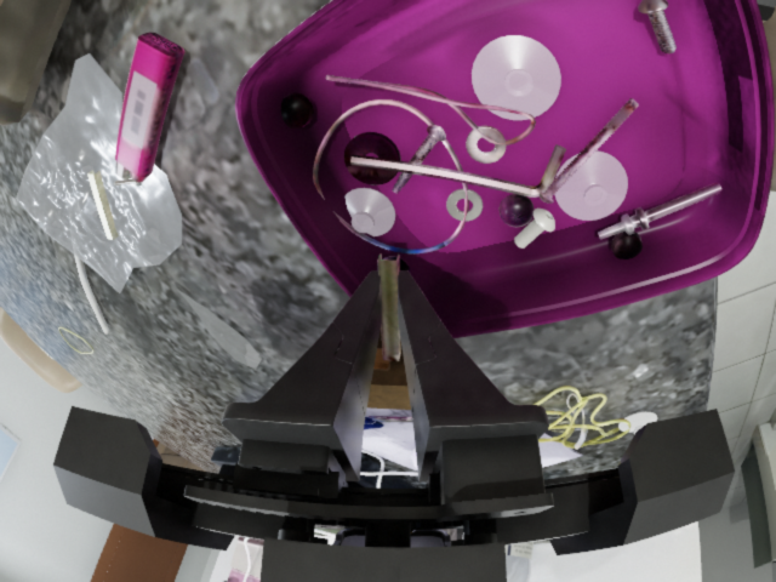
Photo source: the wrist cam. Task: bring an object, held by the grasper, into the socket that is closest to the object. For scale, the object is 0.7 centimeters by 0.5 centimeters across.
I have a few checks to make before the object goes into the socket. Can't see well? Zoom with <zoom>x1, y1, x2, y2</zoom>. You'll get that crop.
<zoom>320, 290, 450, 420</zoom>
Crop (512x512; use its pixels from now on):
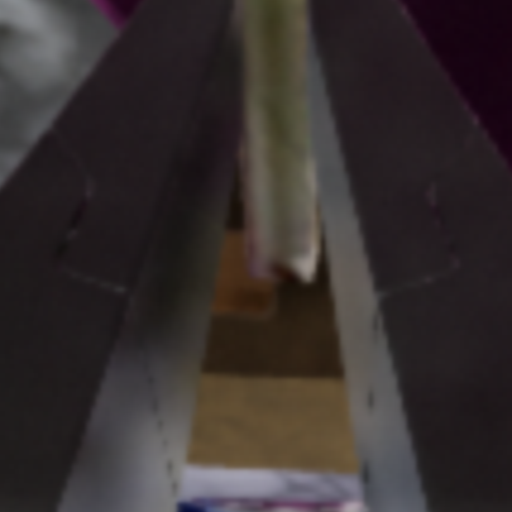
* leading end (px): [282, 264]
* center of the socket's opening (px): [216, 272]
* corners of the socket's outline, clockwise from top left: [166, 232], [276, 236], [269, 313], [154, 308]
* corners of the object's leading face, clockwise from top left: [255, 245], [318, 253], [310, 284], [246, 277]
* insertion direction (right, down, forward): [0.05, 0.72, 0.69]
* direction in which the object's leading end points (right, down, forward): [0.03, 0.83, 0.56]
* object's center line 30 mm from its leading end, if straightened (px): [269, 74]
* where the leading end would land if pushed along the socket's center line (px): [283, 271]
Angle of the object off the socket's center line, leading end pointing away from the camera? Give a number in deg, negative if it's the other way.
-10
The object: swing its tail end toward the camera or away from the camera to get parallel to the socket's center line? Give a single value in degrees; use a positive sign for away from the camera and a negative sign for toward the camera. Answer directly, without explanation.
-10
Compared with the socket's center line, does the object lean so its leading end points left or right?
left
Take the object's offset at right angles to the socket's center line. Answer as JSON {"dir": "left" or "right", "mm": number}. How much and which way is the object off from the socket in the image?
{"dir": "right", "mm": 7.3}
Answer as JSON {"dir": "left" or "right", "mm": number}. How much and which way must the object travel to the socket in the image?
{"dir": "left", "mm": 7.3}
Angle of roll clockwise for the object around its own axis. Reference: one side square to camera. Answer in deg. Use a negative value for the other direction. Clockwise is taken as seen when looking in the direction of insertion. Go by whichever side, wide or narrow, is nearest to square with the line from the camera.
12
